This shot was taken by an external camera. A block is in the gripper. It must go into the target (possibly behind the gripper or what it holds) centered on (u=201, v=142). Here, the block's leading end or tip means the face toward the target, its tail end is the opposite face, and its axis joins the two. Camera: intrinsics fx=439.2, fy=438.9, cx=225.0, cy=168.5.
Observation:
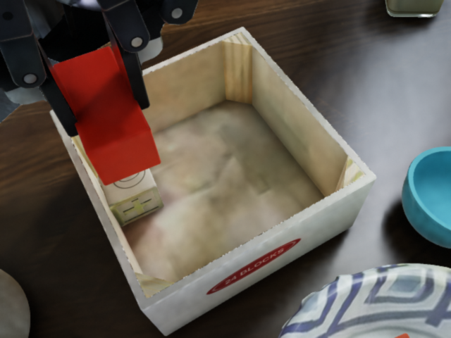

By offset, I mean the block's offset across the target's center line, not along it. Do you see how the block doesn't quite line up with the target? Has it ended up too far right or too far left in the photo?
It's ended up too far left.

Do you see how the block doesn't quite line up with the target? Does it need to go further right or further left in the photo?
It needs to go further right.

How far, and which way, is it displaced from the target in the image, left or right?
42 mm left
